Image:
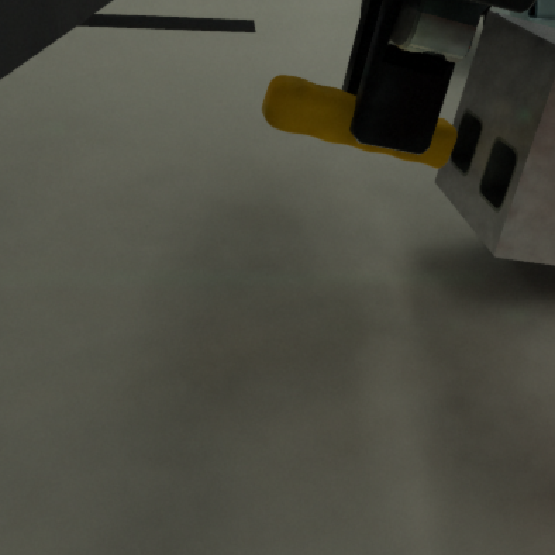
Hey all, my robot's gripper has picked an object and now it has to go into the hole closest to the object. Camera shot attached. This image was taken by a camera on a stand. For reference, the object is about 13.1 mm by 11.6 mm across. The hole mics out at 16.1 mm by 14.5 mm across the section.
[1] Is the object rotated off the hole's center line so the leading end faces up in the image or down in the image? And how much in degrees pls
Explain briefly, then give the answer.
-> Leading end at (448, 145)
50 mm back along its center line: (276, 99)
If it were straight, that would be at (272, 111)
The difference has a component of 12.3 px up in the image
At about 3.95 px/mm, that's 12.3 / 3.95 = 3.1 mm
Its rear end leans asin(3.1 / 50) = 4° that way, so its leading end points down in the image
=> 4 degrees down

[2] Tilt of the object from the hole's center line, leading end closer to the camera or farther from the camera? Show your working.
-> Leading end at (448, 145)
50 mm back along its center line: (276, 99)
If it were straight, that would be at (272, 111)
The difference has a component of 1.2 px closer to the camera
At about 0.77 px/mm, that's 1.2 / 0.77 = 1.6 mm
Its rear end leans asin(1.6 / 50) = 2° that way, so its leading end points farther from the camera
=> farther

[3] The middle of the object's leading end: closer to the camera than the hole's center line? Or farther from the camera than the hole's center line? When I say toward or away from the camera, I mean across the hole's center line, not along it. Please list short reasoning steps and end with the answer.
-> Leading end at (448, 145), hole at (465, 141)
Gap along the axis ≈ 8.2 mm
Pushed straight in, it lands at (475, 150)
Its miss has a component of 10.7 px closer to the camera
Scale that way ≈ 1.5 px/mm
Offset = 10.7 / 1.5 = 7.1 mm
=> closer

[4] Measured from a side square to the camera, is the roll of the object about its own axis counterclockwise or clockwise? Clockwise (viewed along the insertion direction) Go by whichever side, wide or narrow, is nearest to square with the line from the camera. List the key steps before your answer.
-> Across its leading end, its midline runs from (441, 164) to (456, 126)
Square to the camera, that would run from (443, 165) to (454, 125)
So it's rolled about 15° clockwise
=> clockwise

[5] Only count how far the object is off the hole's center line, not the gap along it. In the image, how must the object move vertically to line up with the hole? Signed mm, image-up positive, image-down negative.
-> +1.9 mm

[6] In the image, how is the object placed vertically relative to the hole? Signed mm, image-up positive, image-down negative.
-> -1.9 mm

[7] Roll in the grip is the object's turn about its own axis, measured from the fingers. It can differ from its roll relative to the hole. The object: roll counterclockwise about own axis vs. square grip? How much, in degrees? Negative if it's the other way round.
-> -2
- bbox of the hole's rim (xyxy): [449, 108, 483, 176]
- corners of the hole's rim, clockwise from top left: (465, 108), (483, 124), (466, 176), (449, 158)
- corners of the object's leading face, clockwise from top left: (450, 120), (462, 132), (447, 170), (435, 157)
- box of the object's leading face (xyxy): [435, 120, 462, 170]
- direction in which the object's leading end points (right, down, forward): [0.88, 0.23, 0.41]
